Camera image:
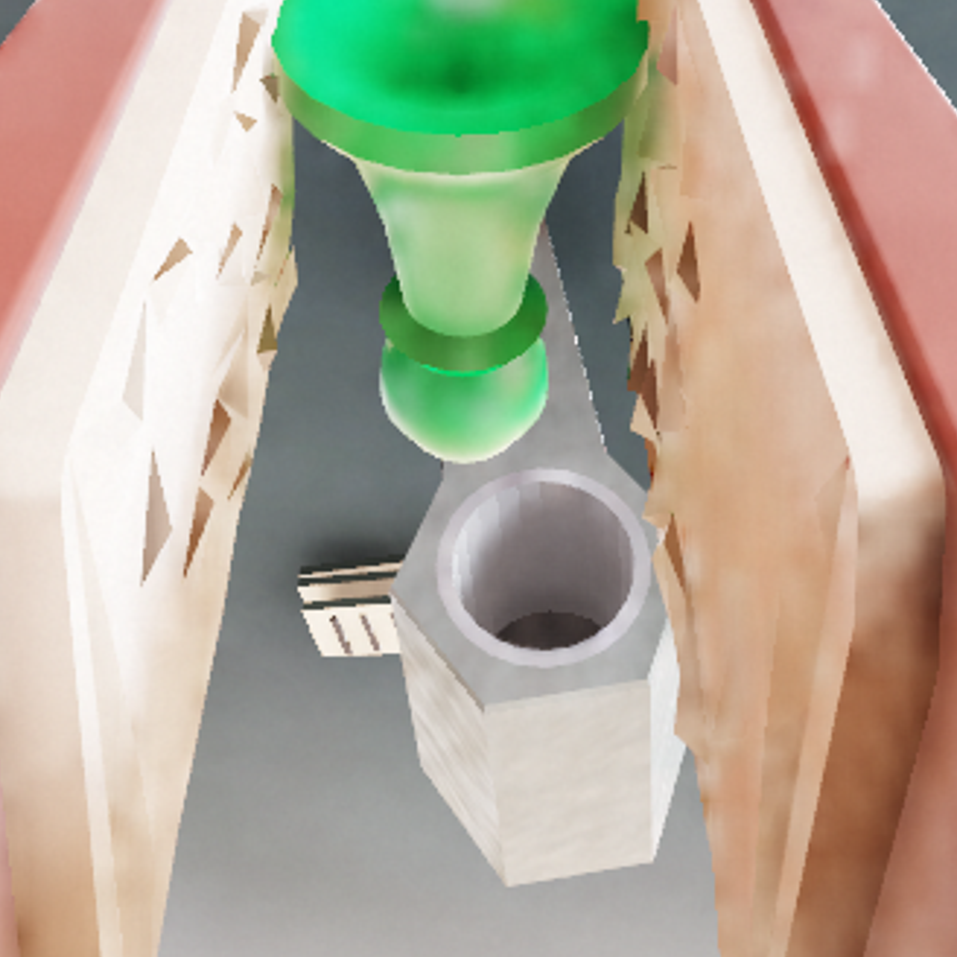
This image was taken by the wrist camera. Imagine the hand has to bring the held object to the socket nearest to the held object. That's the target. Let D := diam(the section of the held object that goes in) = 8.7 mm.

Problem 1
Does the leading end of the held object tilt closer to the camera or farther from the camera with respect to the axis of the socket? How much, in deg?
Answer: closer, 3 degrees

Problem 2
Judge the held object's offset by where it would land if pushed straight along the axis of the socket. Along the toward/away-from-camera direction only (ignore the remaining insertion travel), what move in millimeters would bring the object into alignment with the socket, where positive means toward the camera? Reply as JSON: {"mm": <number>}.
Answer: {"mm": -7}

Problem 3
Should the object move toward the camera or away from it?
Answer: away

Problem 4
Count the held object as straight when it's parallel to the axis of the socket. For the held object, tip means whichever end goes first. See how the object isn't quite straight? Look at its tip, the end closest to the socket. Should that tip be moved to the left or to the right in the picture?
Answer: Right

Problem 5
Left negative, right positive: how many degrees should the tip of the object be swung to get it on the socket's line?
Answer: 4°

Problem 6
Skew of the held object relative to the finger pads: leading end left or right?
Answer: right

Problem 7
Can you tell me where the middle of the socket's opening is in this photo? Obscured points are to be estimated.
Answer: (542, 561)

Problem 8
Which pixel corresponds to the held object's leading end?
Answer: (464, 428)

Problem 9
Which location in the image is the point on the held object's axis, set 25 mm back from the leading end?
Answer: (460, 42)

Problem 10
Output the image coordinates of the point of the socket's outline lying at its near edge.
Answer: (553, 650)

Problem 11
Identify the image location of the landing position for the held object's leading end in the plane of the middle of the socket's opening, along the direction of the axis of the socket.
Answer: (493, 663)

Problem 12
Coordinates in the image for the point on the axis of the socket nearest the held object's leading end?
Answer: (523, 326)
